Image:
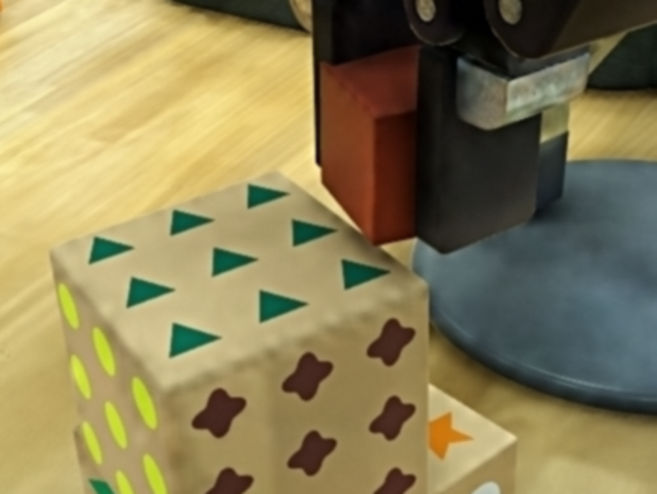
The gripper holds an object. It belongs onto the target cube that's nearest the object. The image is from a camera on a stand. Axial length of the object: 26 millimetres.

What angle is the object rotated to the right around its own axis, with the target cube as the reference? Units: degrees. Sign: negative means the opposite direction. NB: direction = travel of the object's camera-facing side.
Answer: -11
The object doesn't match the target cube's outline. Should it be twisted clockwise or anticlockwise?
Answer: anticlockwise
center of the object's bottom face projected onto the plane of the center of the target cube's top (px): (407,232)
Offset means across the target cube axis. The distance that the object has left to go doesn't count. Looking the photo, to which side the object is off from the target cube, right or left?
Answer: Right
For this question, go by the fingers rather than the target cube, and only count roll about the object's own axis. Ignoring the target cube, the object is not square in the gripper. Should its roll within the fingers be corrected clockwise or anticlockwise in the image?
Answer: Anticlockwise
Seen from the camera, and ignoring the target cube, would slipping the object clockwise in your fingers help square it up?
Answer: No
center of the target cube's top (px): (228,260)
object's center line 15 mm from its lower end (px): (409,130)
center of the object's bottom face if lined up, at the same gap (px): (226,229)
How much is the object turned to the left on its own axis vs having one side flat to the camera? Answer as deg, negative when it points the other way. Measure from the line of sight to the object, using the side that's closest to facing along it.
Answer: -26
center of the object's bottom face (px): (407,201)
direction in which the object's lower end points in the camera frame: [0.07, 0.87, 0.49]
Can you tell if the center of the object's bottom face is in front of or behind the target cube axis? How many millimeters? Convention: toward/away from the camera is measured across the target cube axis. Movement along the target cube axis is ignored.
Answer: 7.3 mm behind
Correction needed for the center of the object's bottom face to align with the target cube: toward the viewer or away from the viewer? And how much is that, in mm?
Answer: 7.3 mm toward
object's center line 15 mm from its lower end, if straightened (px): (406,130)
